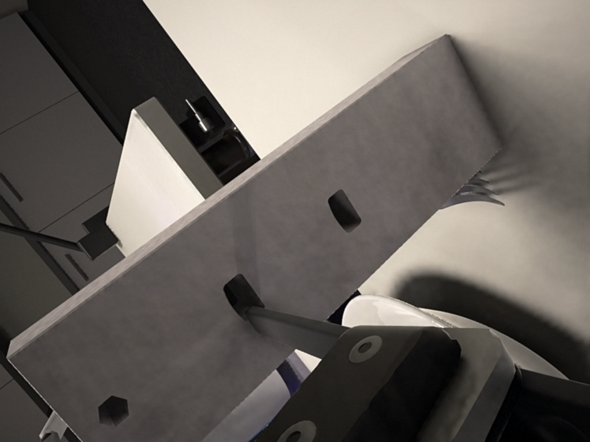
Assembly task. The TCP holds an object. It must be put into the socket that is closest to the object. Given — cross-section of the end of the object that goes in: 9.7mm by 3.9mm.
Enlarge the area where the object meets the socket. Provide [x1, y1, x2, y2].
[180, 270, 330, 420]
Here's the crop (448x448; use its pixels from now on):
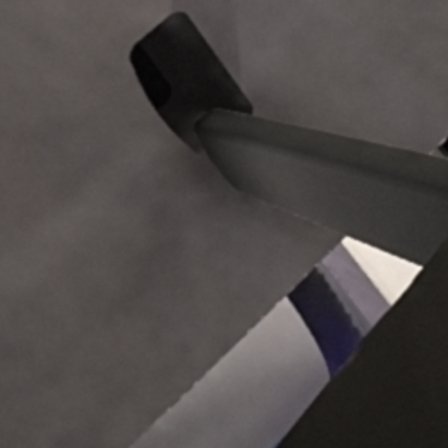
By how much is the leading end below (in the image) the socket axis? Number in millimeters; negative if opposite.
5.0
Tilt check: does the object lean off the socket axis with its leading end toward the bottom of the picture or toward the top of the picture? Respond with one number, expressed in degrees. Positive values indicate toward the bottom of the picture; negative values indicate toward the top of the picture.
-0.4
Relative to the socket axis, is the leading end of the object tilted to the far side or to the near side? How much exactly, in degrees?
Far side, 1.2°
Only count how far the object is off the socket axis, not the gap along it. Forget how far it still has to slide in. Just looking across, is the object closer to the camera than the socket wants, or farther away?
farther away
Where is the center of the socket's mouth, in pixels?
(189, 86)
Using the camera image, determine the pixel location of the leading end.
(220, 148)
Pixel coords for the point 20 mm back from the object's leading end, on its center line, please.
(305, 177)
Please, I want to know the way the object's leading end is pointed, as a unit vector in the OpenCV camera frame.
[-0.45, 0.05, 0.89]
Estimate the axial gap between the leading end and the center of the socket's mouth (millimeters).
1.4 mm
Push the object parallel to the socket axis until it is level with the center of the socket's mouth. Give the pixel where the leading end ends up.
(215, 146)
